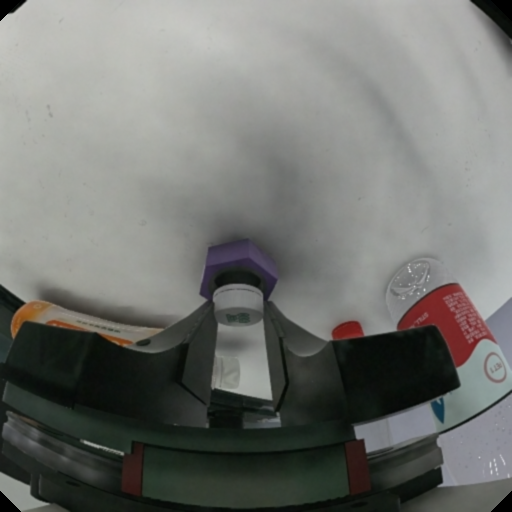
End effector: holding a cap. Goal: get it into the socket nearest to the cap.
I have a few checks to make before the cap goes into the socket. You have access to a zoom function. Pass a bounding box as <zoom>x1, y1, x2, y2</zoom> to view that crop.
<zoom>170, 240, 270, 340</zoom>
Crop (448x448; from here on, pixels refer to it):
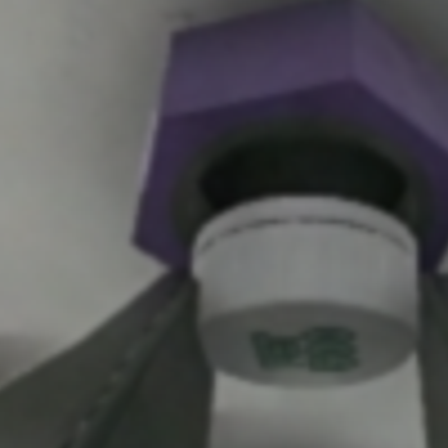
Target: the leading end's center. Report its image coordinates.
(305, 253)
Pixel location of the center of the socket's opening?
(302, 215)
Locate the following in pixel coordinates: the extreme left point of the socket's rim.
(190, 214)
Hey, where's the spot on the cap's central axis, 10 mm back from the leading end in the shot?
(305, 319)
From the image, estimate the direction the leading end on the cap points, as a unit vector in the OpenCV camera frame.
[-0.03, -0.79, 0.62]
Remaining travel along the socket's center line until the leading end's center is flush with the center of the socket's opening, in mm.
4.1 mm
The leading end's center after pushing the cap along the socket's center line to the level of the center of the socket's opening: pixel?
(305, 231)
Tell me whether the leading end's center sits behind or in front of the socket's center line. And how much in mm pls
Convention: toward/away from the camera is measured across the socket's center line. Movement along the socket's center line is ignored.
behind, 3.3 mm
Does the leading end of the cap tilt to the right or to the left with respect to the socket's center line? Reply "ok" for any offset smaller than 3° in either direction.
ok
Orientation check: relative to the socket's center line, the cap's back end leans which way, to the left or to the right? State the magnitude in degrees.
0°
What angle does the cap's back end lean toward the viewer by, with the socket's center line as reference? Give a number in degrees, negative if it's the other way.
-13
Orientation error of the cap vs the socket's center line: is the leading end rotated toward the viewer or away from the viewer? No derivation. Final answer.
toward
